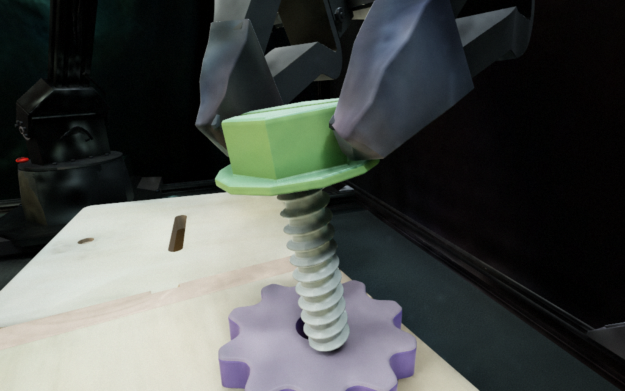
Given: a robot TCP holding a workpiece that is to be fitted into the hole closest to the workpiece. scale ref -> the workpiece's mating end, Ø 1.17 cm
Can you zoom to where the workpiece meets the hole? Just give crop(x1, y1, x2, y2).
crop(230, 161, 460, 391)
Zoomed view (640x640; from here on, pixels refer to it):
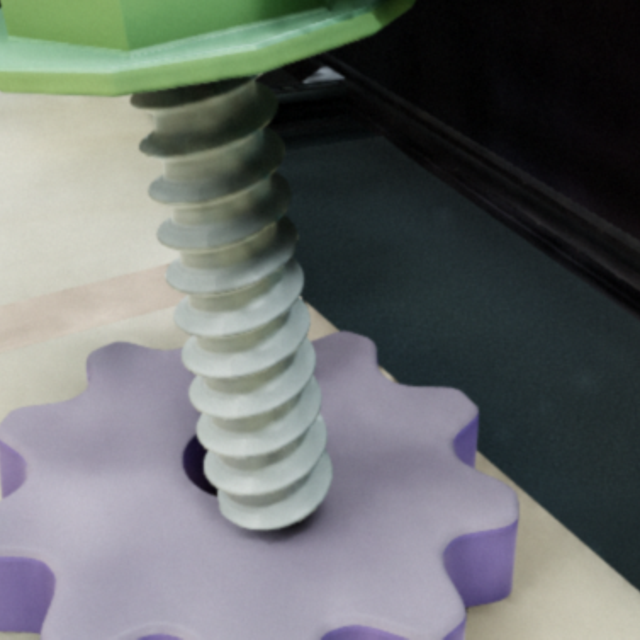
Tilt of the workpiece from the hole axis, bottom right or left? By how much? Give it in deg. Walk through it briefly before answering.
Bottom at [275, 493]
30 mm back along its center line: [224, 201]
If it were straight, that would be at [274, 195]
The difference has a component of 49.1 px left
At about 12.04 px/mm, that's 49.1 / 12.04 = 4.1 mm
Its upper end leans asin(4.1 / 30) = 8° that way, so its bottom points right
Answer: Right, 8°
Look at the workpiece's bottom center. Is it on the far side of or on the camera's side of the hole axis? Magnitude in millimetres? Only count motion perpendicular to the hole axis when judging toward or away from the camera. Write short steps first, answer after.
Bottom at [275, 493], hole at [243, 456]
Gap along the axis ≈ 1.3 mm
Pushed straight in, it lands at [275, 504]
Its miss has a component of 48.2 px towards the camera
Scale that way ≈ 7.13 px/mm
Offset = 48.2 / 7.13 = 6.8 mm
Answer: Camera's side, 6.8 mm
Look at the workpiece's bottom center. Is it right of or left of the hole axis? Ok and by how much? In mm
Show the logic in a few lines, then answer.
Bottom at [275, 493], hole at [243, 456]
Gap along the axis ≈ 1.3 mm
Pushed straight in, it lands at [275, 504]
Its miss has a component of 32.0 px right
Scale that way ≈ 10.35 px/mm
Offset = 32.0 / 10.35 = 3.1 mm
Answer: Right, 3.1 mm
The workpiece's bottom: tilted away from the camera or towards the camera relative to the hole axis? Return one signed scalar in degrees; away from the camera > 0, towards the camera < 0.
1
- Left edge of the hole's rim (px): [182, 456]
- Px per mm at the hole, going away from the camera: 6.7
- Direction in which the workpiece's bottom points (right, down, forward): [0.16, 0.93, 0.32]
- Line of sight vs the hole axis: 52°
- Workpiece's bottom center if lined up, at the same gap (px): [242, 445]
